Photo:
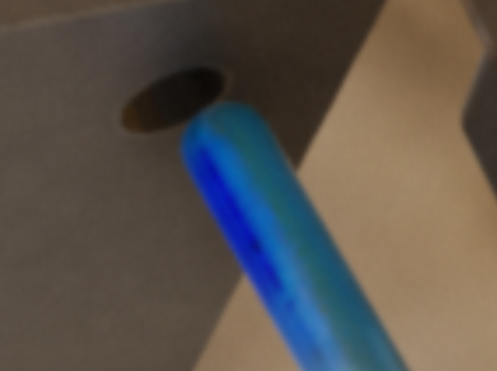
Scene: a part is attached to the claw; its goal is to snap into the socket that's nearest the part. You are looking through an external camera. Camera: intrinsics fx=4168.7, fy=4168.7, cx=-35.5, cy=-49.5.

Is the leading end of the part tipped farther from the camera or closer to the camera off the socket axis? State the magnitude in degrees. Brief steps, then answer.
If it were straight, the part would be seen about 63° from end-on
It's seen about 56° from end-on
Its back end leans 63 - 56 = 7° closer to the camera, so its leading end points farther from the camera
So: Farther, 7°
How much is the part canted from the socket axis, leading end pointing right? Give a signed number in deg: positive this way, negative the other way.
-3
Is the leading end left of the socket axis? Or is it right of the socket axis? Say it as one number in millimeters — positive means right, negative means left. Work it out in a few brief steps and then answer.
Leading end at [213, 121], socket at [173, 100]
Gap along the axis ≈ 3.4 mm
Pushed straight in, it lands at [200, 93]
Its miss has a component of 27.1 px right
Scale that way ≈ 10.07 px/mm
Offset = 27.1 / 10.07 = 2.7 mm
So: 2.7
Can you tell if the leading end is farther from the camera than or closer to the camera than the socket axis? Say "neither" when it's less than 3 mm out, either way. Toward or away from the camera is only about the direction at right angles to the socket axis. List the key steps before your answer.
Leading end at [213, 121], socket at [173, 100]
Gap along the axis ≈ 3.4 mm
Pushed straight in, it lands at [200, 93]
Its miss has a component of 5.4 px farther from the camera
Scale that way ≈ 4.58 px/mm
Offset = 5.4 / 4.58 = 1.2 mm
So: neither
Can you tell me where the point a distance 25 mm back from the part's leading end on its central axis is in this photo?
[319, 310]
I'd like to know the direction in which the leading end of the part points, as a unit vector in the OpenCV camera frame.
[-0.37, -0.69, 0.62]
